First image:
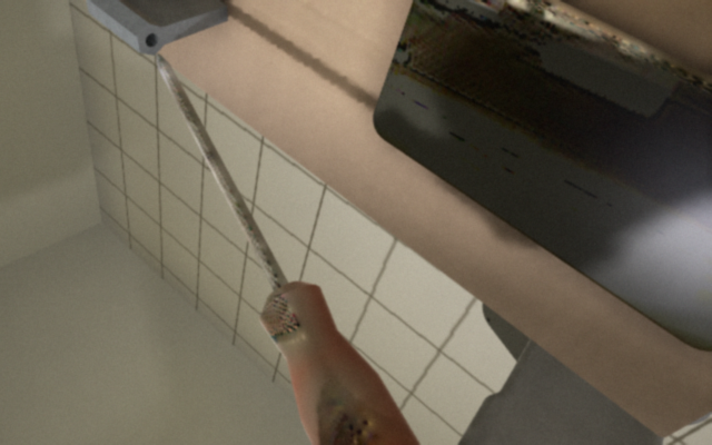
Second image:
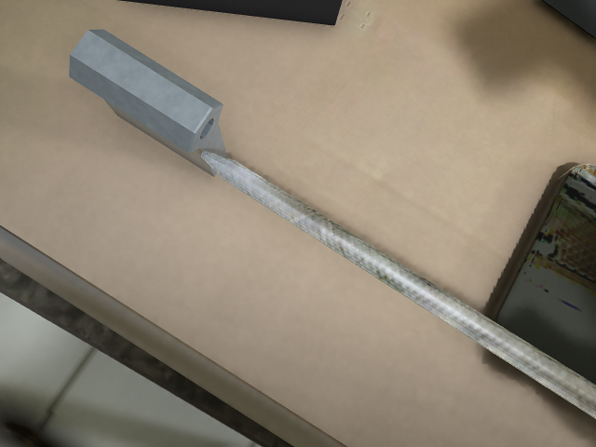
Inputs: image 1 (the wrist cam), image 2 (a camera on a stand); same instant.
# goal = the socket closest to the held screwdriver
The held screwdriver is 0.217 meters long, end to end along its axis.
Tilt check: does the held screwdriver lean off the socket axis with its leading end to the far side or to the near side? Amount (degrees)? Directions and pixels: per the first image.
far side, 10°
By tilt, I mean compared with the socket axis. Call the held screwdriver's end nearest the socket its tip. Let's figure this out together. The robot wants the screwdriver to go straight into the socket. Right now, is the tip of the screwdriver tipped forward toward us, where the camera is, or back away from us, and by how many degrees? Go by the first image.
Back away from us, 10 degrees.
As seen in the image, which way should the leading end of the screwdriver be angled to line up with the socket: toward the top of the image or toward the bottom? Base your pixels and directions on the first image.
bottom
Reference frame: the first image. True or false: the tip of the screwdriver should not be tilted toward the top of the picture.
True
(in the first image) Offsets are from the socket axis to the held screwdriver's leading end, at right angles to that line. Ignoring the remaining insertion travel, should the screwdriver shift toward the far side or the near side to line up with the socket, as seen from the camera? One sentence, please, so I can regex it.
It should shift toward the near side.
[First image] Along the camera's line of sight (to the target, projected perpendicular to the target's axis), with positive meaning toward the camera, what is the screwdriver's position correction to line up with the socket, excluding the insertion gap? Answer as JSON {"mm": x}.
{"mm": 4.7}
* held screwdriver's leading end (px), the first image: [158, 55]
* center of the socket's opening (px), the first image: [152, 40]
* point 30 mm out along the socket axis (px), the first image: [197, 74]
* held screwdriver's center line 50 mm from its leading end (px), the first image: [199, 132]
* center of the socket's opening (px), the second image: [206, 128]
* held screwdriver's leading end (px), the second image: [203, 154]
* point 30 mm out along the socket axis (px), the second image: [307, 191]
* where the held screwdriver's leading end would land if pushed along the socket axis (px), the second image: [193, 147]
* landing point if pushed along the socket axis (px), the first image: [154, 52]
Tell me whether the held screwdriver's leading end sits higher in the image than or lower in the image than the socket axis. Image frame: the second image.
lower
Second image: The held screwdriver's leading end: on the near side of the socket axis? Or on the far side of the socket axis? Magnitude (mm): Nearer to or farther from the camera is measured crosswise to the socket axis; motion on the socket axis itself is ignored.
near side, 1.0 mm
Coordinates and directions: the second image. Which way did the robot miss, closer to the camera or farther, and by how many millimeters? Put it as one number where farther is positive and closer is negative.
-1.0 mm
